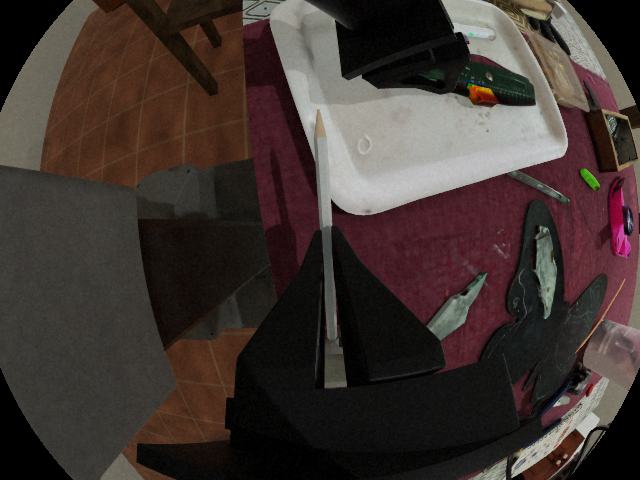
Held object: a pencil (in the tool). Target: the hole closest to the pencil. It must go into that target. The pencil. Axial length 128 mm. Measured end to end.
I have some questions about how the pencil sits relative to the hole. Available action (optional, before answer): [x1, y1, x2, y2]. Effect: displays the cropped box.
[280, 280, 380, 380]
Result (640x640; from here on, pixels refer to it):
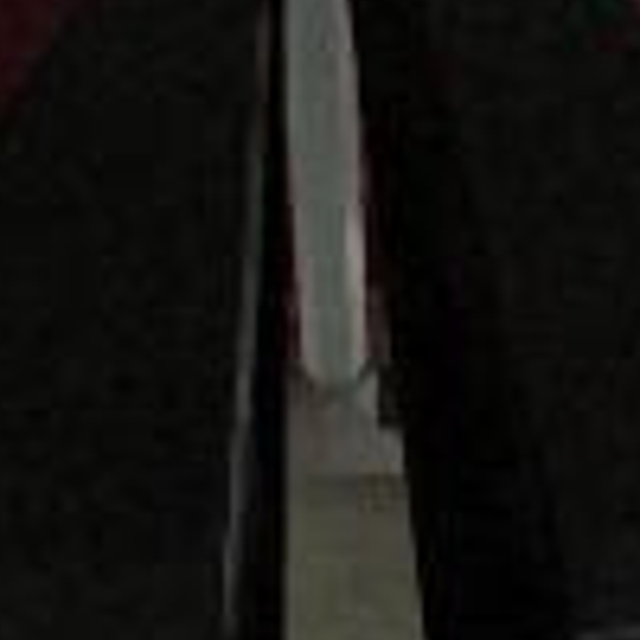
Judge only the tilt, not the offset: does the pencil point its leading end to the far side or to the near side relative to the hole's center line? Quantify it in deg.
Far side, 1 degree
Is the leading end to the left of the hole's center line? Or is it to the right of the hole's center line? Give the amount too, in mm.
Left, 7.0 mm
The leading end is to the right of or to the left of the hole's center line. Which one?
Left
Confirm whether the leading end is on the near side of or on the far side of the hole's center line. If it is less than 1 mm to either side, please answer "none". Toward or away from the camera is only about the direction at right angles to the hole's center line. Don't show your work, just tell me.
Far side
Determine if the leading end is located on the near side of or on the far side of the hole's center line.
Far side
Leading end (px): (334, 364)
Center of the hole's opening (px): (407, 396)
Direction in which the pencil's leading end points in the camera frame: [0.07, 0.95, 0.31]
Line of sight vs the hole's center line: 48 degrees
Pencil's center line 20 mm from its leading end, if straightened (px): (332, 199)
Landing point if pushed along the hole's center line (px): (335, 368)
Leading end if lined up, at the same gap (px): (407, 392)
